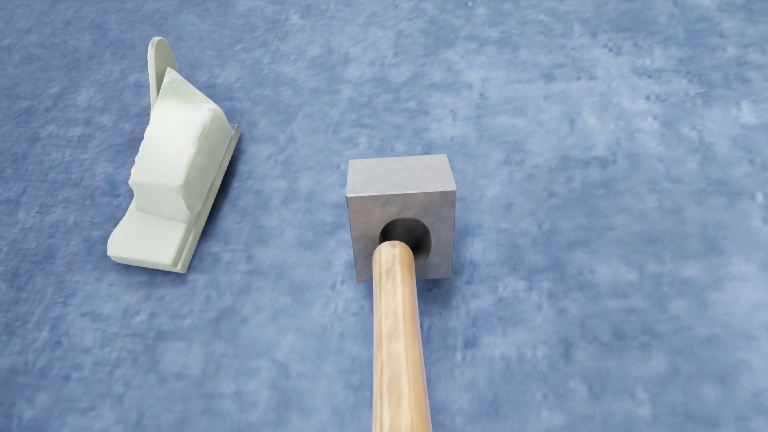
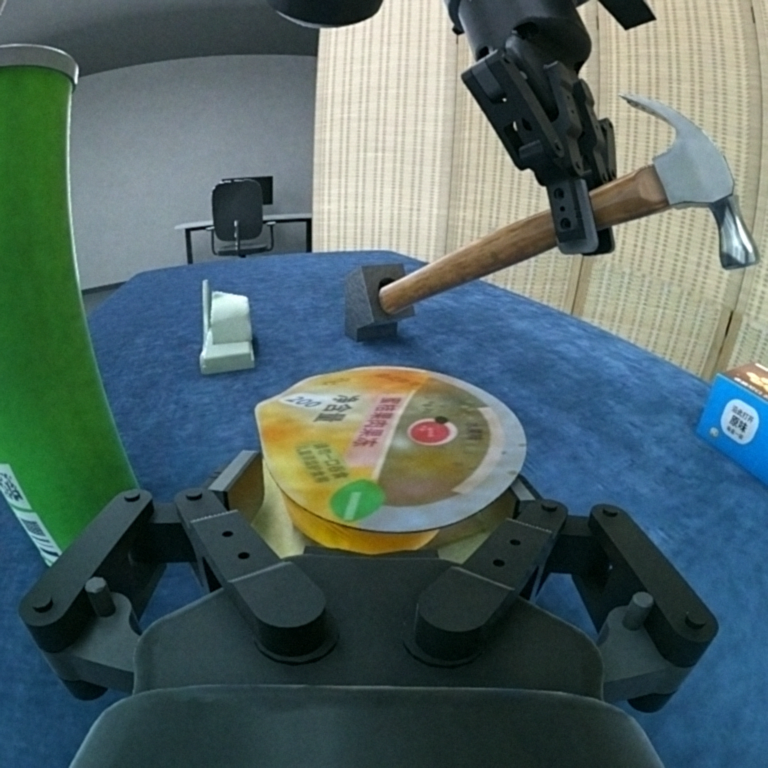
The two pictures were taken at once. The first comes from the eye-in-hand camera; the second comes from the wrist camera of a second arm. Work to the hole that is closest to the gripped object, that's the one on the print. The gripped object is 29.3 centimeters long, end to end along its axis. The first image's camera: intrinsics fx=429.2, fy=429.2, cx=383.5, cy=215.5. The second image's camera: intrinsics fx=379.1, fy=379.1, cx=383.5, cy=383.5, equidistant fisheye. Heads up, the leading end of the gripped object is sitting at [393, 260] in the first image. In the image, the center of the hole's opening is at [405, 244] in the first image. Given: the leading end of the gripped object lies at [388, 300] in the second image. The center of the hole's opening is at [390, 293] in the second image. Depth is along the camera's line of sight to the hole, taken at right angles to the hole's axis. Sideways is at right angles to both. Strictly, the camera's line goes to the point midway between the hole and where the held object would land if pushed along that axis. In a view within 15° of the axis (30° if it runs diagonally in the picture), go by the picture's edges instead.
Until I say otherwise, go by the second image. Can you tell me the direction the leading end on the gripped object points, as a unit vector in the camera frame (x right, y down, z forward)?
[-0.51, 0.07, 0.86]

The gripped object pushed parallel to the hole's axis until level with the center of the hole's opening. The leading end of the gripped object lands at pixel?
[386, 301]

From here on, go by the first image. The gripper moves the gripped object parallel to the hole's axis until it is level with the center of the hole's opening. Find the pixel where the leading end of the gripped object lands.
[393, 256]

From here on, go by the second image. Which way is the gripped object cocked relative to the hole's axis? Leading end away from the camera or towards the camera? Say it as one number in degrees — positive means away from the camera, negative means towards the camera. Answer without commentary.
0

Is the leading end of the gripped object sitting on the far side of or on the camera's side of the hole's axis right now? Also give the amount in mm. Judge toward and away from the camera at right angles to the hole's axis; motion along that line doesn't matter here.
8.0 mm to the camera's side

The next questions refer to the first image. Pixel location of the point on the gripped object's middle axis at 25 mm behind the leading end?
[395, 297]

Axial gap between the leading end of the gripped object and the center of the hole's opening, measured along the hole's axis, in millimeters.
2.9 mm

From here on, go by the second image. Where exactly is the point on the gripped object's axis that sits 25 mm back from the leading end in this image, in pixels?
[403, 293]

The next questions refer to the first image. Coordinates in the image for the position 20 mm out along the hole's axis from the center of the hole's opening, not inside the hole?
[408, 272]
